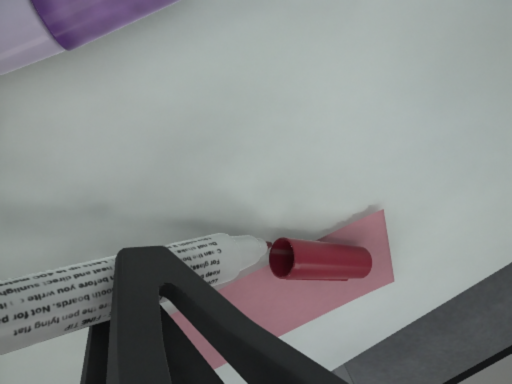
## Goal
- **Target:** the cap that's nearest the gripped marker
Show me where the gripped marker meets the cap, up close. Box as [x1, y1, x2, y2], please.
[210, 190, 340, 320]
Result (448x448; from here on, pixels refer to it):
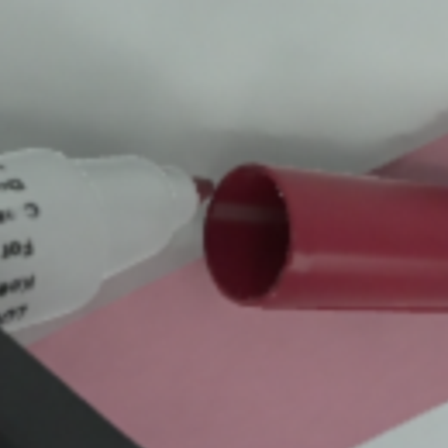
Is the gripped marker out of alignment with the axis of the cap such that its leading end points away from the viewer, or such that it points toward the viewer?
Away
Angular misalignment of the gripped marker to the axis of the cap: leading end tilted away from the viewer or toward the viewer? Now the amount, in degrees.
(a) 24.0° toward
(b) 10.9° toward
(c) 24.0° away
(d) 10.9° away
d
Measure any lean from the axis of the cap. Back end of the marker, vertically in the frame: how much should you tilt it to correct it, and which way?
13.0°, up
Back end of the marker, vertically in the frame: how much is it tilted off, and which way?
13.0°, down
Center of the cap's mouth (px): (246,234)
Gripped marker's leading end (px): (214,185)
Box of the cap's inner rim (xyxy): [206, 171, 288, 298]
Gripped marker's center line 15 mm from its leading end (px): (120,210)
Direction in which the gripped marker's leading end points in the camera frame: [0.67, -0.10, 0.74]
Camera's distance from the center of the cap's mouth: 18.3 cm
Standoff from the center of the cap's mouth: 2.9 mm
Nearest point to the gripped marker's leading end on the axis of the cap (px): (225,233)
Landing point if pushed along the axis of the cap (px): (234,186)
